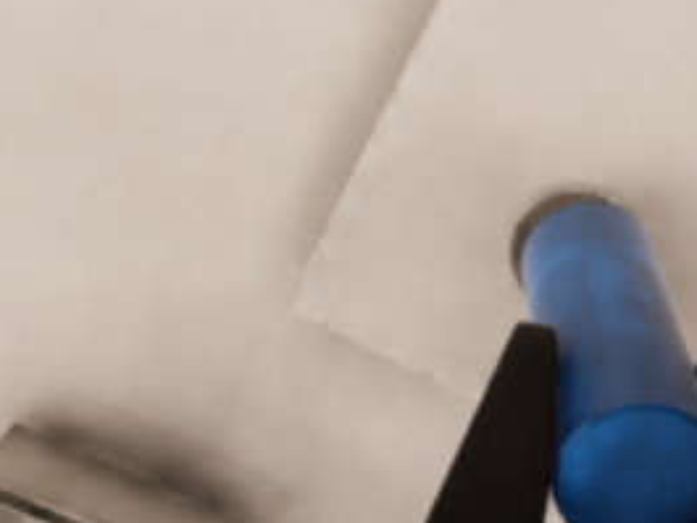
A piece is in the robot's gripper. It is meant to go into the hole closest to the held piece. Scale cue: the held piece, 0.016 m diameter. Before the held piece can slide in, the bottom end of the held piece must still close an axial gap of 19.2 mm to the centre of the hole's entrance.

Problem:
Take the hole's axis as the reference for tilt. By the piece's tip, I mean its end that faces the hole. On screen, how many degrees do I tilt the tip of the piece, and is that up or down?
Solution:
10°, down
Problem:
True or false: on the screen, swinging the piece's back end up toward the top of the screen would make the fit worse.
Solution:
False
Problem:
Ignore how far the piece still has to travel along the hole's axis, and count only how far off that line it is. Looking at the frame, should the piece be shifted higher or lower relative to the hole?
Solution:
Lower
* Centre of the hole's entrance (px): (575, 253)
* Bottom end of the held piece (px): (587, 259)
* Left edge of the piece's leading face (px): (521, 260)
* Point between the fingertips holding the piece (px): (609, 361)
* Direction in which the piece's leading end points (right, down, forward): [-0.07, -0.48, 0.88]
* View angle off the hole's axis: 15°
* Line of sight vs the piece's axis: 25°
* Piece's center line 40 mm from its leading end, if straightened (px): (624, 365)
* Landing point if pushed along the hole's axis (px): (574, 223)
